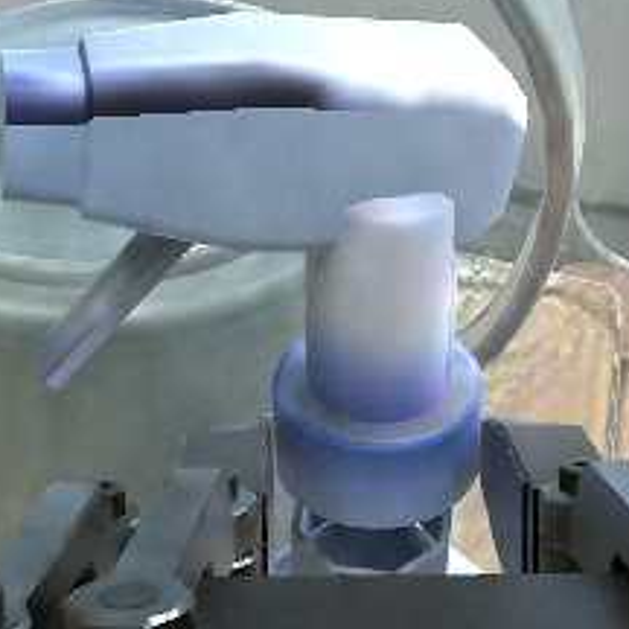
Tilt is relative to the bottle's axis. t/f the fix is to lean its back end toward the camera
true
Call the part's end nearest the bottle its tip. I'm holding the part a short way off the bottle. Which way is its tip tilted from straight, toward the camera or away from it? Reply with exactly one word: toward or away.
toward
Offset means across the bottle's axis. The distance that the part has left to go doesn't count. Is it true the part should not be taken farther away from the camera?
Yes
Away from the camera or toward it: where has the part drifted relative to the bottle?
Away from it
